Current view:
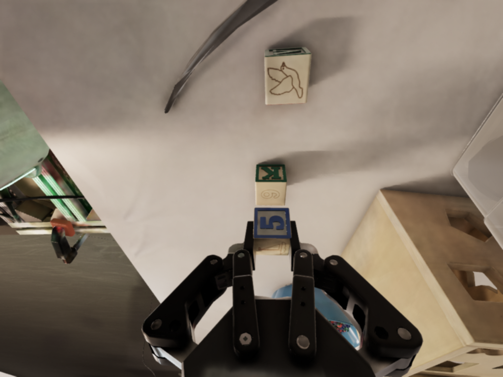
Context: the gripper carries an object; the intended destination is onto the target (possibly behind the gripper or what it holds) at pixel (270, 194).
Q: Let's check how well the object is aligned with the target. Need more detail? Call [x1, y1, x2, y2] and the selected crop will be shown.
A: [210, 160, 310, 260]
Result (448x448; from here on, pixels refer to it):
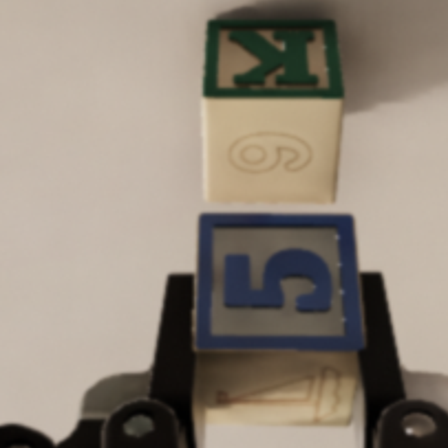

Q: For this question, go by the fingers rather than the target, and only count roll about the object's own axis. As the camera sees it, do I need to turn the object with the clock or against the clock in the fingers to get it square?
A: against

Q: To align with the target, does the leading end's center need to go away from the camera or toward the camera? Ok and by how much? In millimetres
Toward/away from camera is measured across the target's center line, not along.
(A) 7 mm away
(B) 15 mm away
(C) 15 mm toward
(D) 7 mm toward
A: D

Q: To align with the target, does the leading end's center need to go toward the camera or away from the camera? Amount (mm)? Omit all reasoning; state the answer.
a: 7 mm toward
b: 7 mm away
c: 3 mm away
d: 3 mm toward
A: a

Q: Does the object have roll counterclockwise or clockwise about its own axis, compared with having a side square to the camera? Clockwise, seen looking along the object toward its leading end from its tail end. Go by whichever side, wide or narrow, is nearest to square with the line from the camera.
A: Clockwise

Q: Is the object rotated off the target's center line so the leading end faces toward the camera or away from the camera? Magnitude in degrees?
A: Toward, 10°

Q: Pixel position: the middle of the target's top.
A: (271, 153)

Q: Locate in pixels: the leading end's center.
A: (273, 256)

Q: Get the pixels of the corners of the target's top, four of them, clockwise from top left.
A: (200, 96), (346, 97), (336, 206), (203, 204)

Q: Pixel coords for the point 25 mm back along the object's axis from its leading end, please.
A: (276, 370)

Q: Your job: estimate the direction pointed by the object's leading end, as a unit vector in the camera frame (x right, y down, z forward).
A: [0.04, -0.76, 0.65]

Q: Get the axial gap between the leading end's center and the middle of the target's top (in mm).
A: 23 mm

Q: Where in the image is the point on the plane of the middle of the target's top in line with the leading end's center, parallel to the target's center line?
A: (271, 178)

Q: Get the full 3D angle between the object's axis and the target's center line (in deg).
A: 10°
